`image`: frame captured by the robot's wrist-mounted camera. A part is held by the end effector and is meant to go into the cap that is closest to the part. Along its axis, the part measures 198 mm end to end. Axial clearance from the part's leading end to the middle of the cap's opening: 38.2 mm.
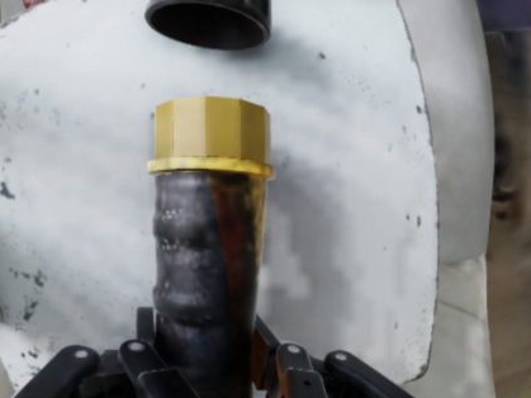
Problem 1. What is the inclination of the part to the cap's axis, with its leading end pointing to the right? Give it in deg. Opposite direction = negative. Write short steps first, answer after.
Leading end at (211, 112)
50 mm back along its center line: (210, 235)
If it were straight, that would be at (190, 232)
The difference has a component of 19.0 px to the right
At about 2.46 px/mm, that's 19.0 / 2.46 = 7.7 mm
Its back end leans asin(7.7 / 50) = 9° that way, so its leading end points to the left
=> -9
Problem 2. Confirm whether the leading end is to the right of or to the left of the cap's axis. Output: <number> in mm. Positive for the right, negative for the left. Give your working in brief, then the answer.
Leading end at (211, 112), cap at (207, 28)
Gap along the axis ≈ 38.2 mm
Pushed straight in, it lands at (224, 29)
Its miss has a component of 17.7 px to the right
Scale that way ≈ 2.47 px/mm
Offset = 17.7 / 2.47 = 7.2 mm
=> +7.2
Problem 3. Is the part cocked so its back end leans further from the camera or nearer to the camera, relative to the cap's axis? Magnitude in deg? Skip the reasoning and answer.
5° nearer
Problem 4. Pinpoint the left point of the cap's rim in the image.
(149, 21)
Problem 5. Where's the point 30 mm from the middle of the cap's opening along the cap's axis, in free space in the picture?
(197, 92)
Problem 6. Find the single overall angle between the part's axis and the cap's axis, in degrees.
10
